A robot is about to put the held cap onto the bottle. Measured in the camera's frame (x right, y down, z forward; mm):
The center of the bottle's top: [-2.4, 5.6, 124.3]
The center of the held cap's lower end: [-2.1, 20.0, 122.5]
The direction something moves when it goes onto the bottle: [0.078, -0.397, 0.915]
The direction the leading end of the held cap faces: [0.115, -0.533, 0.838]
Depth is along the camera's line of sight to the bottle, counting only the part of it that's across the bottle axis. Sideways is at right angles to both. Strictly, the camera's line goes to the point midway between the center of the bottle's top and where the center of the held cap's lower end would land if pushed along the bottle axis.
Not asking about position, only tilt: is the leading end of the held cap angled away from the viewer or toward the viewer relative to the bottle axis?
toward
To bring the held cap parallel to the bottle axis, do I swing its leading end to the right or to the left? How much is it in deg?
left, 1 deg
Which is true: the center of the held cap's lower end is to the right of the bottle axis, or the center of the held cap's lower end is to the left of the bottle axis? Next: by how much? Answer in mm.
right, 3 mm
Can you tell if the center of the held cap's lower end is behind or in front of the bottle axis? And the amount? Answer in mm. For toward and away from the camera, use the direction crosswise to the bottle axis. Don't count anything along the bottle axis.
behind, 12 mm
